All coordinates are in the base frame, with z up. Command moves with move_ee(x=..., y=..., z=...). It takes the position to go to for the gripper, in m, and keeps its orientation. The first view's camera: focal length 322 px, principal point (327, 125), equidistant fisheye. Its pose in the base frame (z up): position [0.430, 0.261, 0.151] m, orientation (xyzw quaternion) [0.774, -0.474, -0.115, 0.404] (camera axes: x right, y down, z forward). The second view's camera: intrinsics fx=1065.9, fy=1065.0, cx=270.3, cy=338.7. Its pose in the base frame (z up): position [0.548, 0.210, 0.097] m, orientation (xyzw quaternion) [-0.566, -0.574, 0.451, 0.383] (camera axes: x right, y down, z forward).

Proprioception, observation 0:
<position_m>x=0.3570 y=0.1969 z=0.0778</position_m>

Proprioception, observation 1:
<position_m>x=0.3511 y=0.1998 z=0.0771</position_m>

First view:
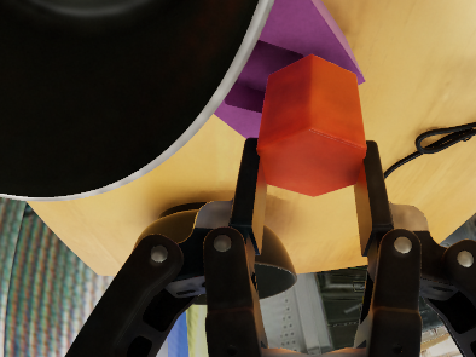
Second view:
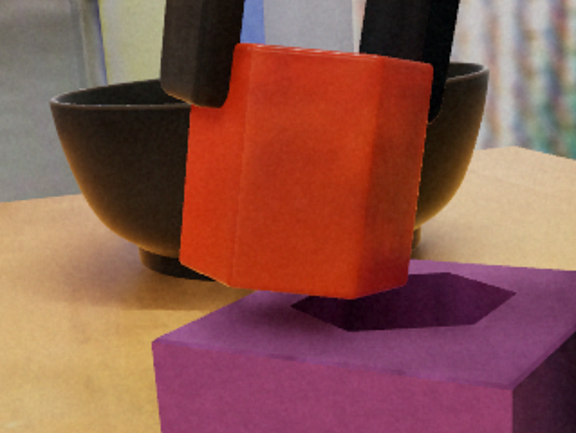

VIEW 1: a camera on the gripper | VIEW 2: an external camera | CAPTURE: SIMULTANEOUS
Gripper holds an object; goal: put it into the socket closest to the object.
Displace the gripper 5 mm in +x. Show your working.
Now at x=0.3511 y=0.1998 z=0.0771
Move by x=0.0050 y=0.0000 z=0.0000
x: 0.3511 + 0.0050 = 0.3561
y: 0.1998 + 0.0000 = 0.1998
z: 0.0771 + 0.0000 = 0.0771
Final answer: move_ee(x=0.3561, y=0.1998, z=0.0771)
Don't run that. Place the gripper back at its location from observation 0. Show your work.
Now at x=0.3511 y=0.1998 z=0.0771
Move by x=0.0059 y=-0.0029 z=0.0007
x: 0.3511 + 0.0059 = 0.3570
y: 0.1998 - 0.0029 = 0.1969
z: 0.0771 + 0.0007 = 0.0778
Final answer: move_ee(x=0.3570, y=0.1969, z=0.0778)
